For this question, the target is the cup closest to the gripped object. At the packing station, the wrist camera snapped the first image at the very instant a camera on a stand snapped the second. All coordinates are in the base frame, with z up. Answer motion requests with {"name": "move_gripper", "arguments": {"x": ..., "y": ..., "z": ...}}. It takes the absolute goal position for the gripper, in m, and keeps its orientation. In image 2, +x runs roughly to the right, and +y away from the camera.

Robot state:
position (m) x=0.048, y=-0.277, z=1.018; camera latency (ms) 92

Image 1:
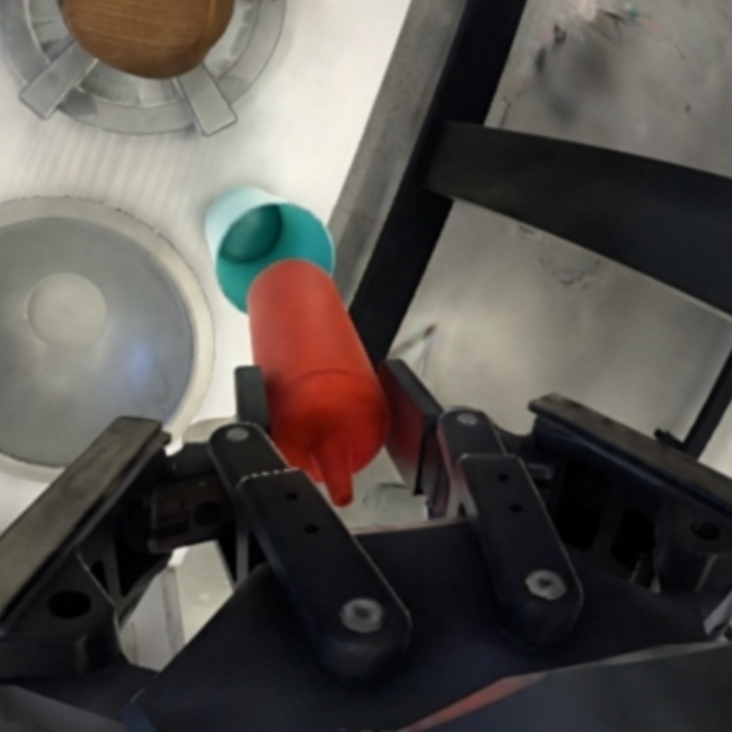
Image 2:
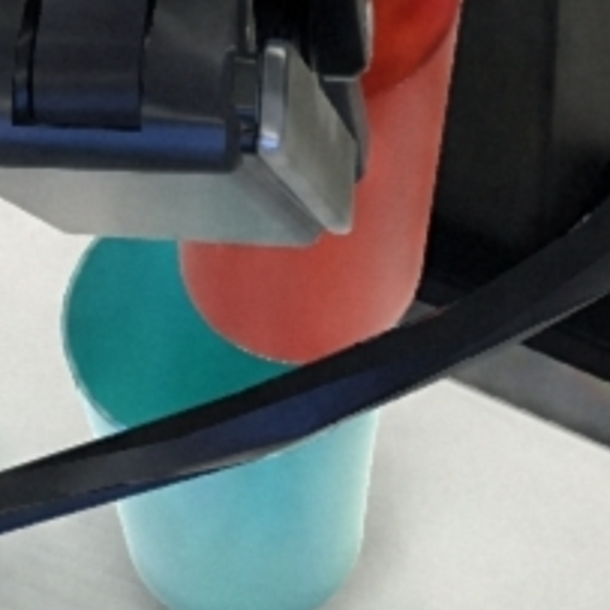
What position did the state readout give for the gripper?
x=0.048, y=-0.277, z=1.018

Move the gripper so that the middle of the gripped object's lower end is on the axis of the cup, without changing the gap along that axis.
{"name": "move_gripper", "arguments": {"x": 0.037, "y": -0.277, "z": 1.018}}

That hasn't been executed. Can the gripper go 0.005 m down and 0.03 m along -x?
{"name": "move_gripper", "arguments": {"x": 0.018, "y": -0.277, "z": 1.013}}
